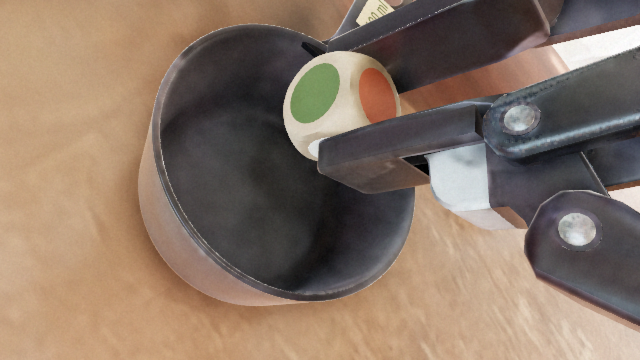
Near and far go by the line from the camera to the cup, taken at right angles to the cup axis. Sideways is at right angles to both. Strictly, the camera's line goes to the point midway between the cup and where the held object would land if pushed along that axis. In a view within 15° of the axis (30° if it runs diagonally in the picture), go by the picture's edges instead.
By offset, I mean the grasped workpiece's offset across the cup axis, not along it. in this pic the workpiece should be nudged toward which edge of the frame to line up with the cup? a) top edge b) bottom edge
b
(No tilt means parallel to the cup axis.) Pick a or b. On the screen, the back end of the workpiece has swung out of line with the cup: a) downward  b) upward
a
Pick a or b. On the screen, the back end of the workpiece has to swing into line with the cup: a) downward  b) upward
b
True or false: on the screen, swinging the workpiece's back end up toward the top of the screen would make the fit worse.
False
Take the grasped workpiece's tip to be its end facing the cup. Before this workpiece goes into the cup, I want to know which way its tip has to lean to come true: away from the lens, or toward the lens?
Away from the lens
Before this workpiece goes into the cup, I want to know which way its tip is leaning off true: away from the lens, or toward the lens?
Toward the lens
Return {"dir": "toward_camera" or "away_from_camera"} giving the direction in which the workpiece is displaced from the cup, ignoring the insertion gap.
{"dir": "toward_camera"}
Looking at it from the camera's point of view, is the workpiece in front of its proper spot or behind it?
front
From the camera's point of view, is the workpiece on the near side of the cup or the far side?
The near side.
